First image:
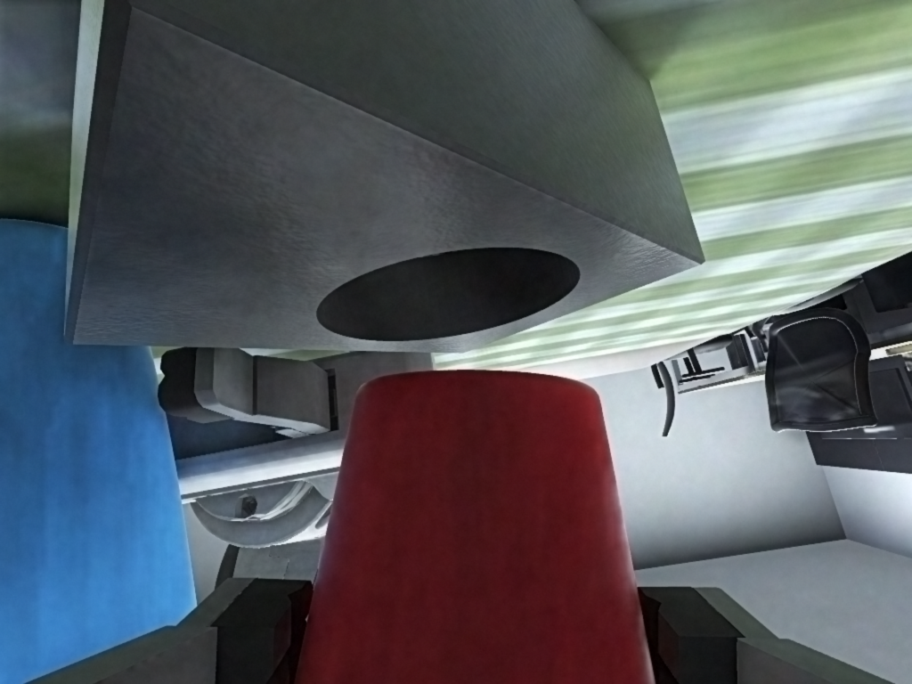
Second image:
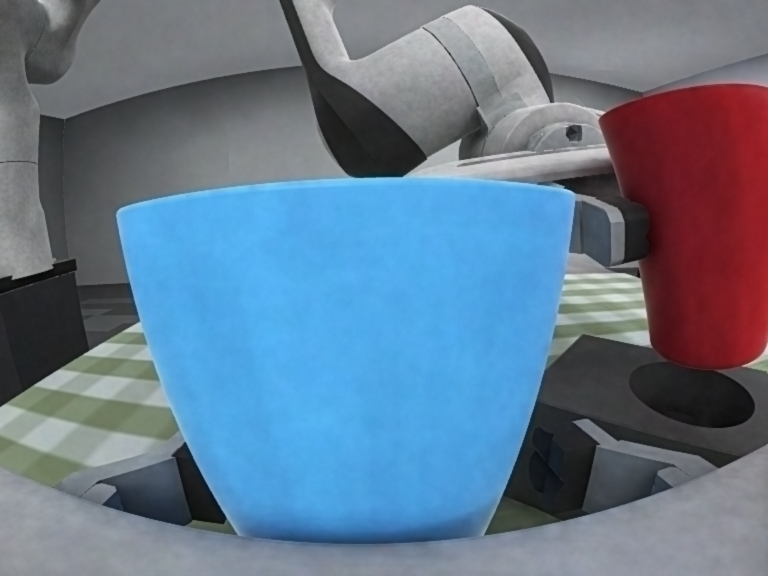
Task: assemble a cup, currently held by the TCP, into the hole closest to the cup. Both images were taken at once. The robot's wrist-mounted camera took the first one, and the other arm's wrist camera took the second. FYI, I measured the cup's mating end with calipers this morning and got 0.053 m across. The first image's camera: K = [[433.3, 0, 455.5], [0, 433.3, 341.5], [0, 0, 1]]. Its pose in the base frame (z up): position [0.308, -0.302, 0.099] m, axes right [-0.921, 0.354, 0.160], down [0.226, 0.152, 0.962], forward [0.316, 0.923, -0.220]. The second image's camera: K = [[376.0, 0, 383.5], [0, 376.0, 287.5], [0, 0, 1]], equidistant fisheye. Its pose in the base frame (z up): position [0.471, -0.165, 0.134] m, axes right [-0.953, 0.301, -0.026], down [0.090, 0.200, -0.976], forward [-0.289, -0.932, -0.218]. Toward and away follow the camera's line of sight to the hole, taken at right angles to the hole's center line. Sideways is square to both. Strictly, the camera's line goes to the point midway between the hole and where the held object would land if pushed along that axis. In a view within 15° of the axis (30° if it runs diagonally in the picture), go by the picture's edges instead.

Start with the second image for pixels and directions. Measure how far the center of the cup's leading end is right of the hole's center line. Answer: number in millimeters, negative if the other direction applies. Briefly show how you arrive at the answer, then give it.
Leading end at [708, 342], hole at [692, 390]
Gap along the axis ≈ 18.4 mm
Pushed straight in, it lands at [697, 389]
Its miss has a component of 3.8 px right
Scale that way ≈ 2.37 px/mm
Offset = 3.8 / 2.37 = 1.6 mm
So: 1.6

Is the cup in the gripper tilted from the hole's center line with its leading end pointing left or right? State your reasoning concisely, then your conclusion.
Leading end at [708, 342]
50 mm back along its center line: [704, 201]
If it were straight, that would be at [724, 201]
The difference has a component of 19.8 px left
At about 2.65 px/mm, that's 19.8 / 2.65 = 7.5 mm
Its tail end leans asin(7.5 / 50) = 9° that way, so its leading end points right
So: Right
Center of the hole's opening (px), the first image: [450, 306]
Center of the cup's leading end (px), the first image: [476, 390]
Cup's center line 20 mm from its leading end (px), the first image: [475, 494]
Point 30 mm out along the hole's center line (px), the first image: [474, 450]
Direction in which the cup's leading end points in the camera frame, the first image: [0.02, -0.97, 0.26]
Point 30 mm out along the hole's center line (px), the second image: [710, 312]
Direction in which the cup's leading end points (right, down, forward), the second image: [0.21, 0.96, 0.17]
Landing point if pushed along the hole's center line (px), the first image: [461, 304]
